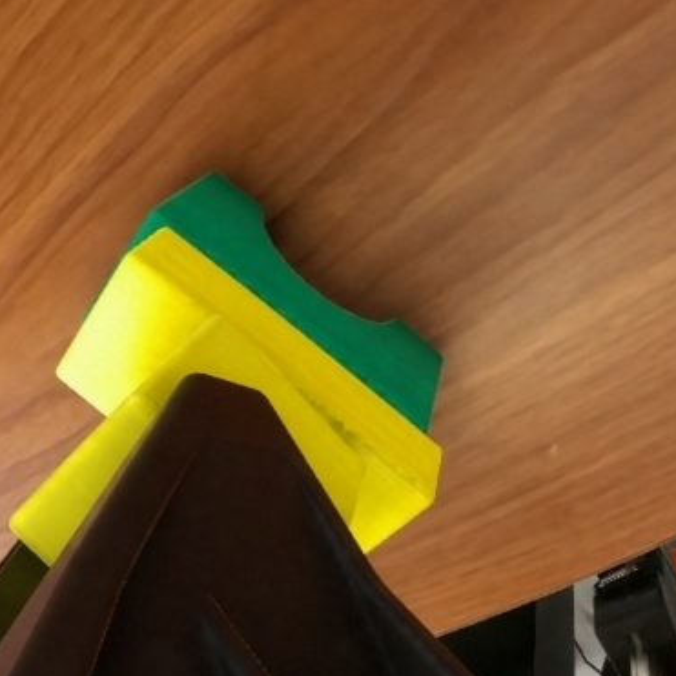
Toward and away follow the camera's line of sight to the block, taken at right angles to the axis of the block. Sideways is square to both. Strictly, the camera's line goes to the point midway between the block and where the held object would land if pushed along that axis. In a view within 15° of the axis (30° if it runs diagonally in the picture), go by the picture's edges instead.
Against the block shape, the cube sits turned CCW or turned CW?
CW
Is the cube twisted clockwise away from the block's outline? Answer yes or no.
Yes
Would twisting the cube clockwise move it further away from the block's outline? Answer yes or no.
Yes
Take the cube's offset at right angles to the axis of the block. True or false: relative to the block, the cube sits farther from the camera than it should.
False
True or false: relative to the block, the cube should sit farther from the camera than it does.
True
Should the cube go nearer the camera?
No
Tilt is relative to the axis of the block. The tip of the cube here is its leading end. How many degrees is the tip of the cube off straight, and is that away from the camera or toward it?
6°, away from the camera
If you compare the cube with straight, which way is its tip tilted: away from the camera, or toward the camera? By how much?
Away from the camera, 6 degrees
